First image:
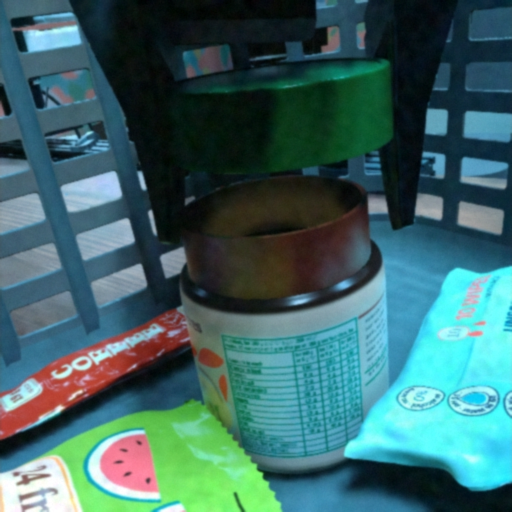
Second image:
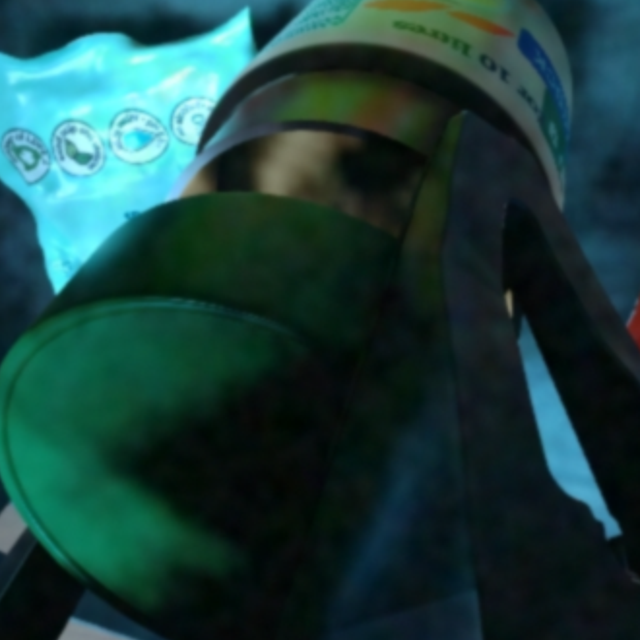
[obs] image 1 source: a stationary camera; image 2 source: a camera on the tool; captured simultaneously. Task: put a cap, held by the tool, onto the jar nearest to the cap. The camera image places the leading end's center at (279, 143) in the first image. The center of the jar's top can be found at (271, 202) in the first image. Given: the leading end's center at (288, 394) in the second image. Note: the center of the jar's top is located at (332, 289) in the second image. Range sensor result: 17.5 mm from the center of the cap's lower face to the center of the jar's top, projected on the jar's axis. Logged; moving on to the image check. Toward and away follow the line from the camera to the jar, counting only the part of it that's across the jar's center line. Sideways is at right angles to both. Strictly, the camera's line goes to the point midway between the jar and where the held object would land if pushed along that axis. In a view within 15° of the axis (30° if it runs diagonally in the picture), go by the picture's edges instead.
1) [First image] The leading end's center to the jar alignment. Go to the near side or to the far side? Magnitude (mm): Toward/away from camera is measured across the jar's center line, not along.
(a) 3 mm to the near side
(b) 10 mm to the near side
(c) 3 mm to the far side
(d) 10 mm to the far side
a

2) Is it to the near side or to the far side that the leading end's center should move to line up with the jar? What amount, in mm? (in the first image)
Near side, 3 mm

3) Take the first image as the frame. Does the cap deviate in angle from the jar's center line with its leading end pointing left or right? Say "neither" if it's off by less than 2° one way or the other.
neither

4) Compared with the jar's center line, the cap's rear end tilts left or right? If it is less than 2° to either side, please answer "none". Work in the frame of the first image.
none

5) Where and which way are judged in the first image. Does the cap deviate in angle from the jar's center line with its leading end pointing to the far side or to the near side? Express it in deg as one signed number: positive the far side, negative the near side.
0
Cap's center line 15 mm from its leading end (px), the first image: (274, 92)
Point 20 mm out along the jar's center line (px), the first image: (263, 139)
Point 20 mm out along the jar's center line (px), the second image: (290, 379)
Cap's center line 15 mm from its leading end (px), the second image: (248, 479)
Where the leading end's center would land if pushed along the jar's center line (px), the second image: (325, 315)
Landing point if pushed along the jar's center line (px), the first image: (286, 197)

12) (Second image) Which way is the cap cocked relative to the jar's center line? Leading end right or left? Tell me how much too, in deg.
0°

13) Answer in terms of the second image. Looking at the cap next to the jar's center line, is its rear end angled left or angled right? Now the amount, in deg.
0°
